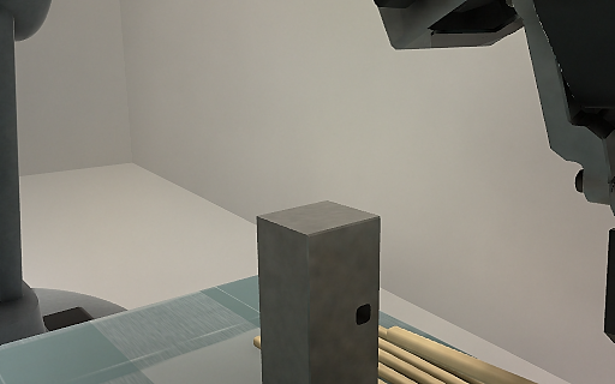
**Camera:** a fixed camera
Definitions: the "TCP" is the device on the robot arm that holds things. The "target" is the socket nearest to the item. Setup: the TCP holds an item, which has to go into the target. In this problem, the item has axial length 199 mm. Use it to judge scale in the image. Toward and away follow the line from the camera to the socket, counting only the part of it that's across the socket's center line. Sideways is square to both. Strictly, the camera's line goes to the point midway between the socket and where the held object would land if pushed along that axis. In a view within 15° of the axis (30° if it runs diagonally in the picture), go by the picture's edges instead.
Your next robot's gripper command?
Tilt the item's rear end 3 deg down in the image, pivoting on its leading end. Shift the item 2 mm up in the image and 2 mm away from the camera. Then guide it straight in.

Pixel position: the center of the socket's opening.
[363, 314]

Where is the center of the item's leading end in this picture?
[391, 333]

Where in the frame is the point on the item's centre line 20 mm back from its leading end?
[433, 351]

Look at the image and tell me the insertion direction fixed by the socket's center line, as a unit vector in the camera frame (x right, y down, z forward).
[-0.62, -0.18, 0.76]

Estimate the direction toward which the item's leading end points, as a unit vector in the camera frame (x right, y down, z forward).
[-0.63, -0.13, 0.77]

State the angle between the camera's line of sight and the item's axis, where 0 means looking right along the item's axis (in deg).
51

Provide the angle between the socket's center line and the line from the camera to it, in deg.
49

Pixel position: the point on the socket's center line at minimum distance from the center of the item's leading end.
[395, 329]

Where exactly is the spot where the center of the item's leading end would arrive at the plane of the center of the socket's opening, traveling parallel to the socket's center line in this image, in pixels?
[358, 317]

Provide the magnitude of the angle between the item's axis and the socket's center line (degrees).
3
